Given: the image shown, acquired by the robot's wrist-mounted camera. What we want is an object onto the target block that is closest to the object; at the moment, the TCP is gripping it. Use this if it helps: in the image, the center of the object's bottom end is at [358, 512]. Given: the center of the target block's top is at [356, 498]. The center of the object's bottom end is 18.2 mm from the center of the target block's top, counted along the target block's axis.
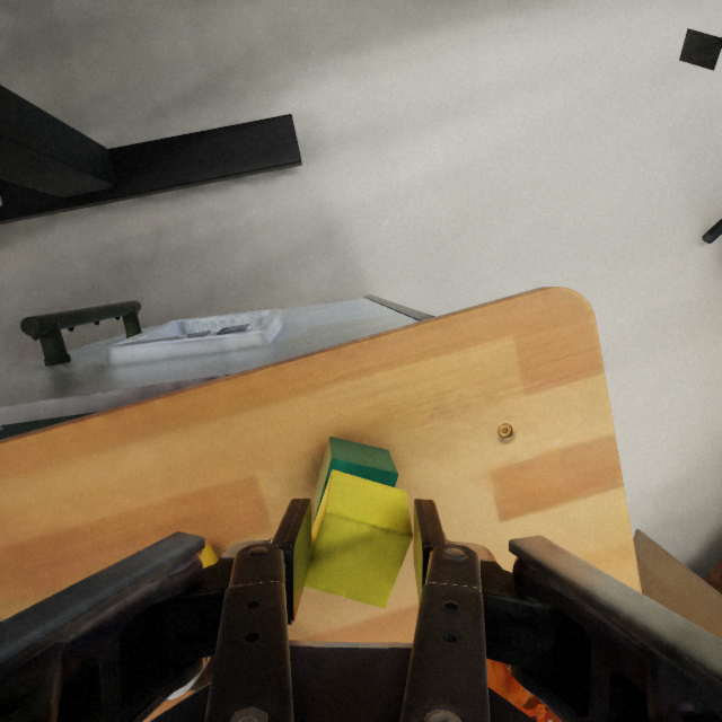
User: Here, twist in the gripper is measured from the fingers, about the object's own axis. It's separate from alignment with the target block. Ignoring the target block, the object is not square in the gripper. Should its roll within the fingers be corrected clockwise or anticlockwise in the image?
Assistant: Anticlockwise

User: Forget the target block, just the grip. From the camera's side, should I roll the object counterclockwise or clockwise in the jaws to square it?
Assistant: counterclockwise

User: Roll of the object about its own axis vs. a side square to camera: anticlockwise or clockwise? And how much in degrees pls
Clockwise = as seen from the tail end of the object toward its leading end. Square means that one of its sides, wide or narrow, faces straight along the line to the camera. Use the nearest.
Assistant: 15.2 degrees clockwise

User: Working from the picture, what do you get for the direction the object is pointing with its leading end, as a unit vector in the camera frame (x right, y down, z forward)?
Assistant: [0.02, -0.24, 0.97]

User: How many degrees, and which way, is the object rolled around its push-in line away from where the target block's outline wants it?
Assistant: 1.9° clockwise.

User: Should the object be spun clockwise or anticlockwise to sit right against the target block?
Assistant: anticlockwise

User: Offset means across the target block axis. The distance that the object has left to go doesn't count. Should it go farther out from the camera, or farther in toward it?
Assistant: Farther out from the camera, 3 mm.

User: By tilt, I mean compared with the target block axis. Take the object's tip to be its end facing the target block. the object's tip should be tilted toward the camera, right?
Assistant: no

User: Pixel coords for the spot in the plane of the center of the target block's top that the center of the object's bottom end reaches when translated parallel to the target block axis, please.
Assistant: [354, 491]

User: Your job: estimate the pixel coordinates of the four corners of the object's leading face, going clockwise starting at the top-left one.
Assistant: [332, 468], [407, 490], [382, 555], [310, 534]

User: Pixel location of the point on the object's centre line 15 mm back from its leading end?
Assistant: [357, 536]
